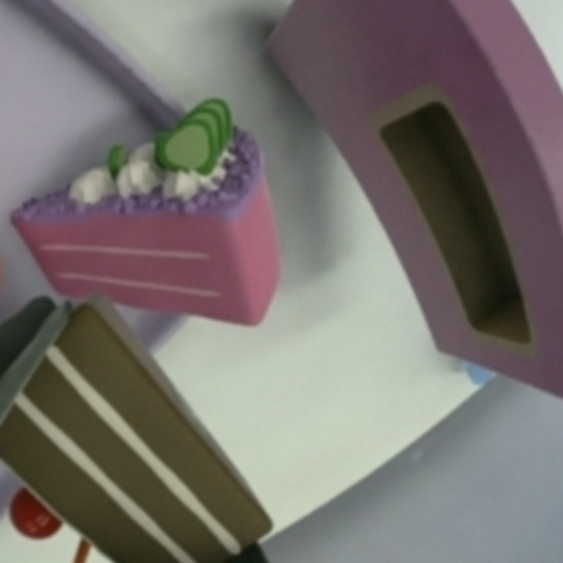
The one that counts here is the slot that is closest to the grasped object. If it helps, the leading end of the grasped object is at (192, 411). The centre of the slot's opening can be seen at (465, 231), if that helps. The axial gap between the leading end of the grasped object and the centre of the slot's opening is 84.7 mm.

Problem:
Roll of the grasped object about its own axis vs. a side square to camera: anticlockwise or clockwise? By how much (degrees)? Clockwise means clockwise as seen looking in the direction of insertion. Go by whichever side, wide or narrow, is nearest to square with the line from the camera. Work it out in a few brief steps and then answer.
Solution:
Across its leading end, its midline runs from (100, 290) to (263, 503)
Square to the camera, that would run from (109, 295) to (275, 526)
So it's rolled about 23° clockwise
Answer: clockwise, 23°
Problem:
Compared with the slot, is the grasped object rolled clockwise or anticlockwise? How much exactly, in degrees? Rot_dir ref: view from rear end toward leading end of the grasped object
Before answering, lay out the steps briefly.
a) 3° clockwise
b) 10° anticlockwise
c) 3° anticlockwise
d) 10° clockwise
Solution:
Across its leading end, its midline runs from (100, 290) to (263, 503)
Matched to the slot, that would run from (100, 290) to (265, 506)
So it's rolled about 3° clockwise
Answer: a
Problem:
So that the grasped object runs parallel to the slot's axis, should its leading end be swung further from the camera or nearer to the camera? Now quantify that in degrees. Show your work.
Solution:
Leading end at (192, 411)
50 mm back along its center line: (27, 525)
If it were straight, that would be at (25, 520)
The difference has a component of 1.6 px nearer to the camera
At about 2.15 px/mm, that's 1.6 / 2.15 = 0.7 mm
Its rear end leans asin(0.7 / 50) = 1° that way, so its leading end points further from the camera
Answer: nearer, 1°
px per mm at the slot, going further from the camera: 2.2
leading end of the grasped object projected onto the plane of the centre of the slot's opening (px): (460, 219)
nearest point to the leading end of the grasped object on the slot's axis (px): (201, 422)
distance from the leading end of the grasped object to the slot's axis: 3.6 mm
